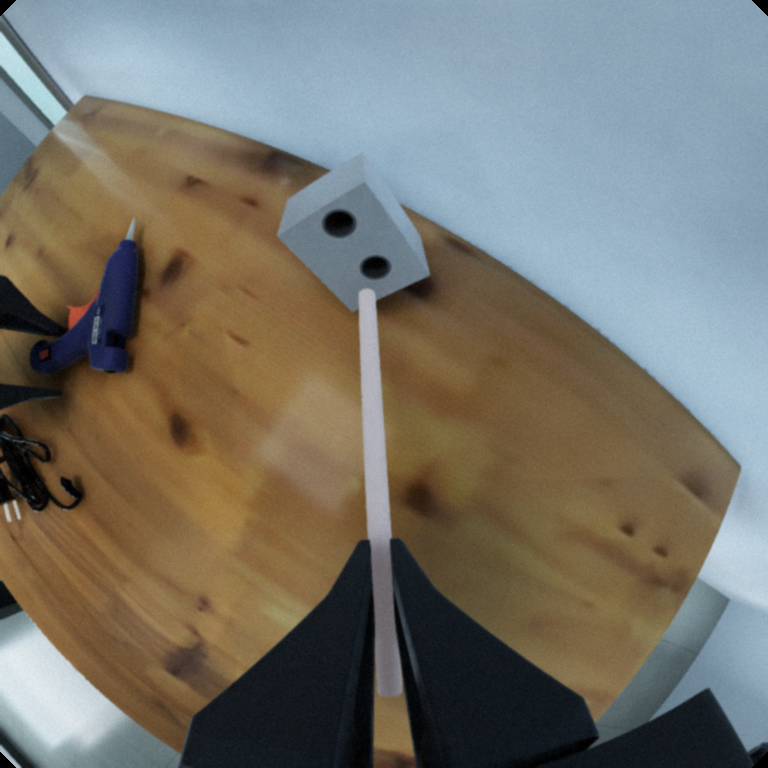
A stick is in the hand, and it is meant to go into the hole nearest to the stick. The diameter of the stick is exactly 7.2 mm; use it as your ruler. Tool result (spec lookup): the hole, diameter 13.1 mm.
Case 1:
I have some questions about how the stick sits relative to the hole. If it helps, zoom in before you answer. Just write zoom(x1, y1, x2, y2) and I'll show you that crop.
zoom(280, 220, 420, 360)
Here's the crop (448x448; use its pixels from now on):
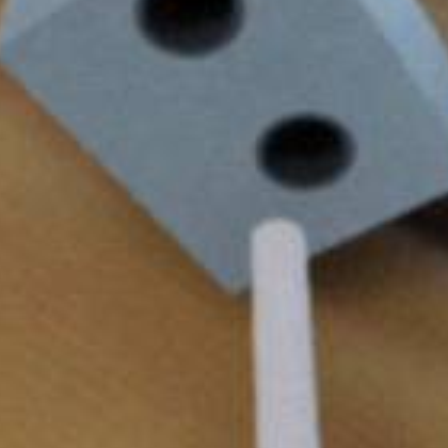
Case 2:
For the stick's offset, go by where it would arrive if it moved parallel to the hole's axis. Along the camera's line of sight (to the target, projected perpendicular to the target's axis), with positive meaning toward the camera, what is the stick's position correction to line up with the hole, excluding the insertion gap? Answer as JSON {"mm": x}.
{"mm": -7}
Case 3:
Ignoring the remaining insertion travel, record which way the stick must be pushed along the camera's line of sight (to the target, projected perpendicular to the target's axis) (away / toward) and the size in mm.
Away, 7 mm
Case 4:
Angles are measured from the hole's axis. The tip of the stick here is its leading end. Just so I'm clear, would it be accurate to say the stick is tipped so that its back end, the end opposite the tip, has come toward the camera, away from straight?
No
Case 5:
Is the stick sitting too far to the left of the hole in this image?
Yes
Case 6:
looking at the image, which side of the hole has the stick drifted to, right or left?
left
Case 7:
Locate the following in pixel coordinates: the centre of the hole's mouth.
(305, 152)
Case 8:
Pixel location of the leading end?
(278, 235)
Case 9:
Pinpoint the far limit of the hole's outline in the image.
(307, 184)
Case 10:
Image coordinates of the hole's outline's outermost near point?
(303, 119)
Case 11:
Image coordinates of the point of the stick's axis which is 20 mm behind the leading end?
(283, 348)
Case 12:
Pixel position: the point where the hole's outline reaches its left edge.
(263, 155)
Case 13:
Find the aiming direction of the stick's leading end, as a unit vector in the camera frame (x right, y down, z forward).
[-0.06, -0.86, 0.51]
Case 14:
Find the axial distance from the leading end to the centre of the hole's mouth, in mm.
28 mm
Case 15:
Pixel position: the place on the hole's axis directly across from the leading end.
(315, 272)
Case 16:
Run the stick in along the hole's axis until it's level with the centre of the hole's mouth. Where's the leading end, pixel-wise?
(272, 117)
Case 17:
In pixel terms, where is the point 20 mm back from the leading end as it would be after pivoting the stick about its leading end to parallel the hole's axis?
(283, 342)
